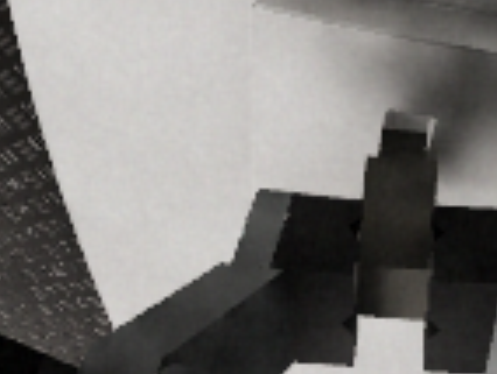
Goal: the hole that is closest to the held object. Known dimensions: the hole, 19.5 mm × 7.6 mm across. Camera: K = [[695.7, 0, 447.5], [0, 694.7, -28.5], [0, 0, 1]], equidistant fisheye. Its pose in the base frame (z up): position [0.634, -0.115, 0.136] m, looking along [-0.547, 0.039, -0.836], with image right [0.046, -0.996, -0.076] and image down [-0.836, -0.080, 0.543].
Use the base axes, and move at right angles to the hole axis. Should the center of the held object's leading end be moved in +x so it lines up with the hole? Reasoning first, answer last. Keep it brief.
Move right ≈ -0.5 mm, along [-0.11, -0.99, 0.00]
Move away from the camera ≈ -1.7 mm, along [-0.99, 0.11, 0.00]
x: -0.5 × -0.11 + -1.7 × -0.99 = 1.7 mm
So: yes

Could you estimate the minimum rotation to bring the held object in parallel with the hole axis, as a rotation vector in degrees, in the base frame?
[-4, -14, 0]

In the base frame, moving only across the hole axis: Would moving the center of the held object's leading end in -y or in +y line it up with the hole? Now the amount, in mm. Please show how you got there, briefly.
Move right ≈ -0.5 mm, along [-0.11, -0.99, 0.00]
Move away from the camera ≈ -1.7 mm, along [-0.99, 0.11, 0.00]
y: -0.5 × -0.99 + -1.7 × 0.11 = 0.3 mm
So: +y, 0.3 mm

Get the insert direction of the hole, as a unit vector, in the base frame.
[0.00, 0.00, -1.00]

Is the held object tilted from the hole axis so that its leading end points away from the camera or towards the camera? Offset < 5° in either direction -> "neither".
away

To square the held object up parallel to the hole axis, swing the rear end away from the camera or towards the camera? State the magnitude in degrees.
away, 14°

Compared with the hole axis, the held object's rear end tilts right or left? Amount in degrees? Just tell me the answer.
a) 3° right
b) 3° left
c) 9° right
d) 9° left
a

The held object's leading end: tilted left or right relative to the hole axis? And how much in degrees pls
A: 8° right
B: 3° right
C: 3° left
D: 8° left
C

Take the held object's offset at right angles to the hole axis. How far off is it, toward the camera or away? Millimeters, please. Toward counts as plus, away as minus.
-1.7 mm

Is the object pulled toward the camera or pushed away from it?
pushed

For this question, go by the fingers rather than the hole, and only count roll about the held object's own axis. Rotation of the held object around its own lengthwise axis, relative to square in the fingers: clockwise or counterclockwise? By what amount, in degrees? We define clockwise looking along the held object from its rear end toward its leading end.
0°
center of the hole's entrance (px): [401, 155]
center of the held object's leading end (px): [401, 178]
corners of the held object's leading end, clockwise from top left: [382, 128], [427, 131], [418, 224], [377, 221]
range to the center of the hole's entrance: 11.2 cm
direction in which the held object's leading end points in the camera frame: [-0.01, -0.33, 0.94]
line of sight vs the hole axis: 49°
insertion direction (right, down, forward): [0.08, -0.54, 0.84]
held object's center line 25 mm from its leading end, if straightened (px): [378, 316]
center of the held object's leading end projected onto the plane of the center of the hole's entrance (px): [403, 163]
